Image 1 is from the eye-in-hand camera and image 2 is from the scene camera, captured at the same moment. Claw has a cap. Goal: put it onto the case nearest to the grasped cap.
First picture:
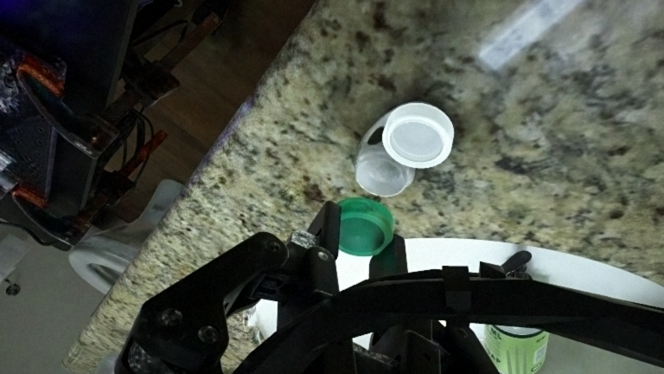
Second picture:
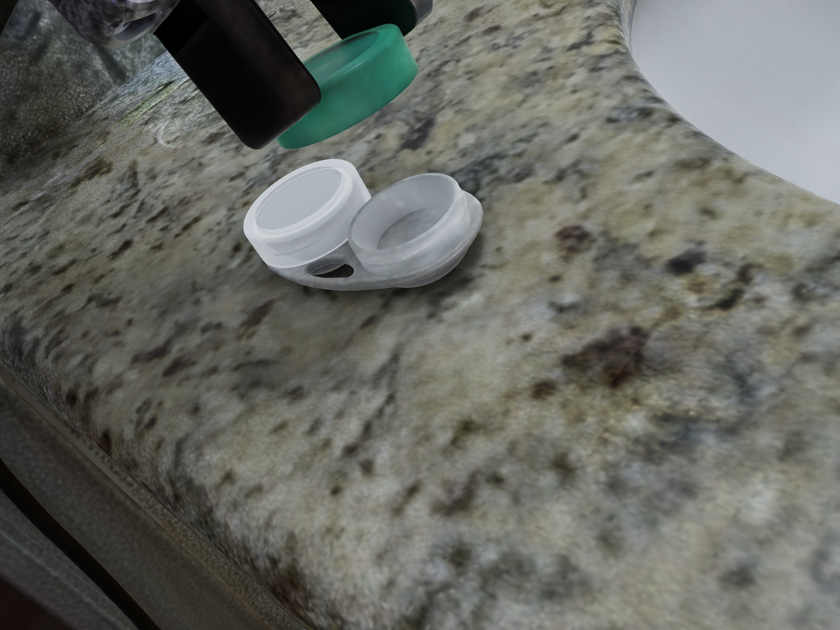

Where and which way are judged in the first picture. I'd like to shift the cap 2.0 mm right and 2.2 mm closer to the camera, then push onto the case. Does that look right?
No. Swing the cap's rear end 7° left and 5° farther from the camera, pivoting on its leading end. Then make that move, and slide it straight on.
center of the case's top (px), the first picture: [379, 178]
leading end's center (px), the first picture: [361, 221]
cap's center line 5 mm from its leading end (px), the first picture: [359, 229]
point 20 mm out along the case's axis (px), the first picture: [370, 207]
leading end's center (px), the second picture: [348, 105]
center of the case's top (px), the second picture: [401, 211]
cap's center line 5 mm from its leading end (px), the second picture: [335, 82]
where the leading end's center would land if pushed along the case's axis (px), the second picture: [408, 215]
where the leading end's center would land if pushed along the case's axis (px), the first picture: [375, 179]
